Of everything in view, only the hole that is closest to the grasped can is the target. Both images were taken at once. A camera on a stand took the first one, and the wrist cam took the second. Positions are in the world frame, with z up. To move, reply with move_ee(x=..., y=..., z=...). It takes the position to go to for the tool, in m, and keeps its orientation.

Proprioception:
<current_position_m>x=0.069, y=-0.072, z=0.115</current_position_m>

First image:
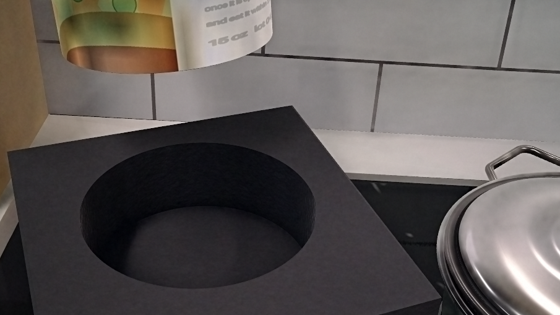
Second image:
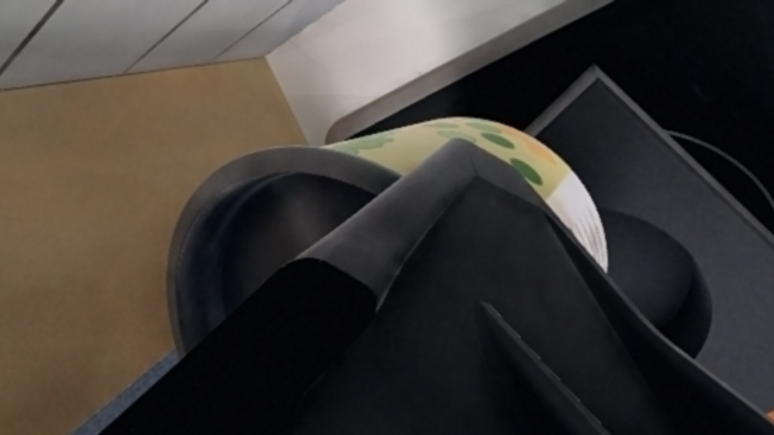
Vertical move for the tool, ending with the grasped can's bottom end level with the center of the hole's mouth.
move_ee(x=0.069, y=-0.072, z=0.082)
